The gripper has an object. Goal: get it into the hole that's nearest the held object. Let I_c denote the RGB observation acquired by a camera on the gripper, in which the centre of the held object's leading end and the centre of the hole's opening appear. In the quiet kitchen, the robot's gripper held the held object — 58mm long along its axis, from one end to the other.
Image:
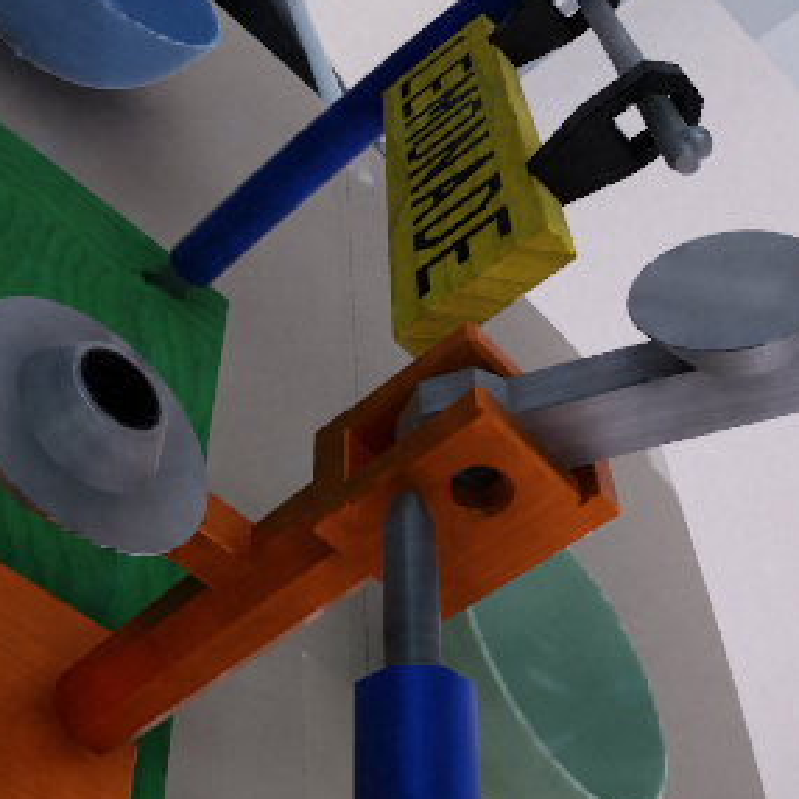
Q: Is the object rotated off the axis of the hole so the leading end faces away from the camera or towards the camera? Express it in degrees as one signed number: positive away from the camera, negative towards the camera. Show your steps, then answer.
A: If it were straight, the object would be seen about 42° from end-on
It's seen about 52° from end-on
Its tail end leans 52 - 42 = 10° away from the camera, so its leading end points towards the camera
=> -10
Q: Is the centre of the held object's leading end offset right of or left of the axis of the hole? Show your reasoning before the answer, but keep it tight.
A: Leading end at (407,500), hole at (478,491)
Gap along the axis ≈ 0.9 mm
Pushed straight in, it lands at (407,495)
Its miss has a component of 70.7 px left
Scale that way ≈ 8.86 px/mm
Offset = 70.7 / 8.86 = 8.0 mm
=> left
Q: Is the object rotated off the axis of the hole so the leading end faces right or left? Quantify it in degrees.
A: right, 1°
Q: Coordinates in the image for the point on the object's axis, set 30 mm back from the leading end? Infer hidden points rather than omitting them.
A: (414,742)
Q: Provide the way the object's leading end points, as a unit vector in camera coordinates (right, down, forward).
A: [0.01, -0.88, 0.48]
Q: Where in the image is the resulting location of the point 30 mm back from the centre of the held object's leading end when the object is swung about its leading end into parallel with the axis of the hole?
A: (415,713)
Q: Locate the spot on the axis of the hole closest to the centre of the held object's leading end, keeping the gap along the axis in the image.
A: (478,497)
